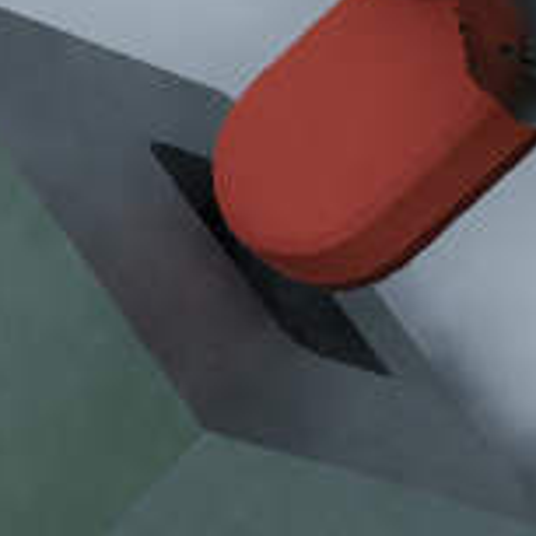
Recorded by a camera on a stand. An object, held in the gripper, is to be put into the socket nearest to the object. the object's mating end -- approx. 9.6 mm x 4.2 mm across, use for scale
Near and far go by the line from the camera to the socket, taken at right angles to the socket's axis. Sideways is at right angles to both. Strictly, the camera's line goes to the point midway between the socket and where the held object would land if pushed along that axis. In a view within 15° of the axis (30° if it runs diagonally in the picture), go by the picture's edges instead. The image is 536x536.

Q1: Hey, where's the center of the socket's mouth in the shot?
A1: [266, 256]
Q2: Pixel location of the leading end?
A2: [246, 245]
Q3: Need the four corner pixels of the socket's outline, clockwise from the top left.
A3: [137, 133], [238, 169], [395, 379], [295, 348]
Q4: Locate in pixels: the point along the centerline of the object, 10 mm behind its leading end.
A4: [424, 77]
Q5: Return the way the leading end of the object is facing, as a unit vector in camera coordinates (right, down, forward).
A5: [-0.71, 0.68, 0.20]
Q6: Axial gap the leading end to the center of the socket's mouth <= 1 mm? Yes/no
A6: yes
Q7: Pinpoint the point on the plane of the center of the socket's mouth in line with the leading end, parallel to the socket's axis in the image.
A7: [234, 257]
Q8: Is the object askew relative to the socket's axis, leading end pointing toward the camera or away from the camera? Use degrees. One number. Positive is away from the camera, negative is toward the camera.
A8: -10
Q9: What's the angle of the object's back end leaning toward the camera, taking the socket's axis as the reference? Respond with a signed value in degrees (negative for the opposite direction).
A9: -10
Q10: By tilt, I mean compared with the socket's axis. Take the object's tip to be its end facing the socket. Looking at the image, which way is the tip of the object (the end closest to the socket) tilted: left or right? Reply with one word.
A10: left
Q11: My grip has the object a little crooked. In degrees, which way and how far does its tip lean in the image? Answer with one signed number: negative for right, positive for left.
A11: 3°
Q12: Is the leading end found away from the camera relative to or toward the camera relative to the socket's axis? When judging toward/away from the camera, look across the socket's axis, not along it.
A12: toward
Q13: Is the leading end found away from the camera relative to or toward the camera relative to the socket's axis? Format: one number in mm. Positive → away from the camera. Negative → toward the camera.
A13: -3.2
